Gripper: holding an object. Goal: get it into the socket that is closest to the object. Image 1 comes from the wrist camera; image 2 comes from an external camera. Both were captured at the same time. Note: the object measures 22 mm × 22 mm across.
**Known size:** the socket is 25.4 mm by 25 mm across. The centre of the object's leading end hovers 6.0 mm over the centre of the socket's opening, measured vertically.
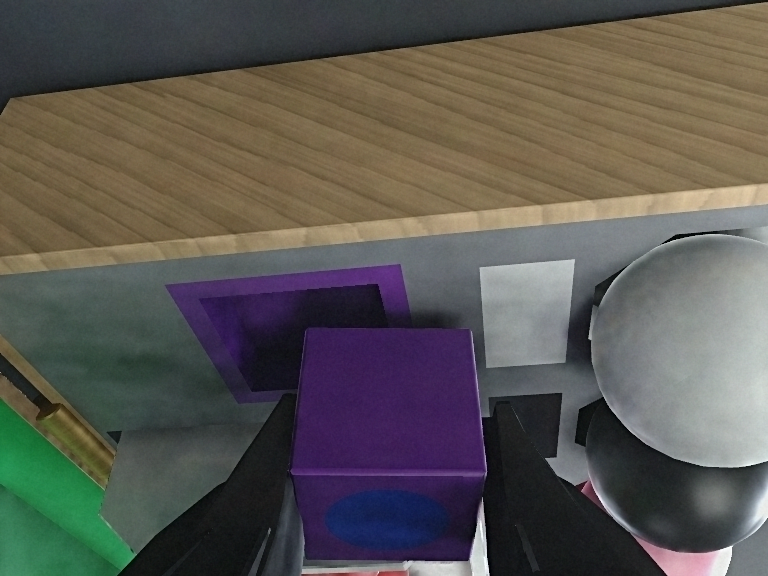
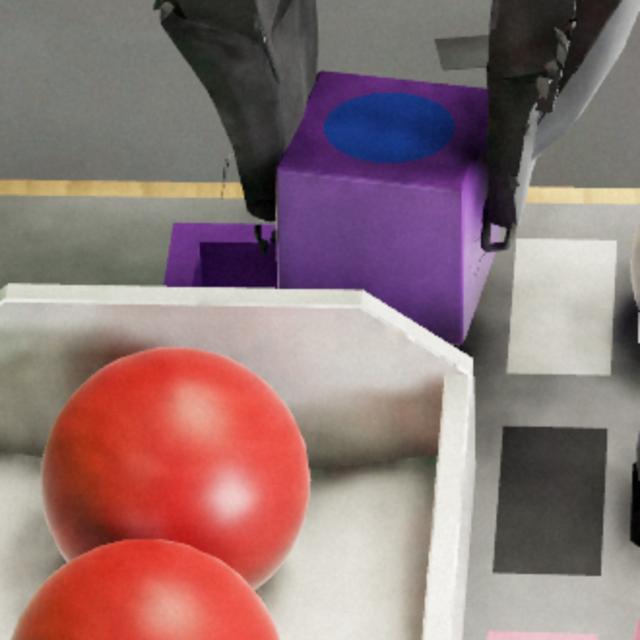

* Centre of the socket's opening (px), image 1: (308, 343)
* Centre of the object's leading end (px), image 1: (388, 377)
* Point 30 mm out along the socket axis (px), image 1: (287, 546)
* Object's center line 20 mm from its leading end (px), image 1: (387, 506)
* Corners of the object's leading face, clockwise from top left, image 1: (305, 324), (472, 325), (459, 423), (316, 422)
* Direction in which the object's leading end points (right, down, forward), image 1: [0.01, -0.69, 0.72]
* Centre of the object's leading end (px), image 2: (389, 284)
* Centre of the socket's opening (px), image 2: (293, 311)
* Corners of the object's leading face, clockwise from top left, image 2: (320, 222), (500, 243), (462, 349), (277, 326)
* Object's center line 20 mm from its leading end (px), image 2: (389, 141)
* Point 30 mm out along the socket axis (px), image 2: (280, 116)
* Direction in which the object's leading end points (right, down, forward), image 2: [0.05, 0.80, 0.59]
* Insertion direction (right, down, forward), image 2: [0.09, 0.73, 0.68]
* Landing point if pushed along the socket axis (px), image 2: (391, 322)
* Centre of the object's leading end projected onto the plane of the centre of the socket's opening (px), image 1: (388, 343)
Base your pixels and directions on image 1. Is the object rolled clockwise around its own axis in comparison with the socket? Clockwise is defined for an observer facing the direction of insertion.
Yes
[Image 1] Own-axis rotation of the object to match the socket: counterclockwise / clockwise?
Counterclockwise
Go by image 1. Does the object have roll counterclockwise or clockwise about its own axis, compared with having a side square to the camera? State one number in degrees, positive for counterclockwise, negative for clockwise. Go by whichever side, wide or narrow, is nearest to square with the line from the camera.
0
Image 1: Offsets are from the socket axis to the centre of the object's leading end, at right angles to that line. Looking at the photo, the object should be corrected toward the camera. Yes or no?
No
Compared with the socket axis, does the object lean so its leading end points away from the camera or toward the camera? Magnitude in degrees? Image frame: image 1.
Away, 7°
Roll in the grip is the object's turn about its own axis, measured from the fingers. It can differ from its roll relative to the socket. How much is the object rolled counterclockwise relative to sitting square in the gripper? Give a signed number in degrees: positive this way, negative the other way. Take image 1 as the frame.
0
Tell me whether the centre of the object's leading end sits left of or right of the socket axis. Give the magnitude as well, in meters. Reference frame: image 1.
Right, 0.0119 m
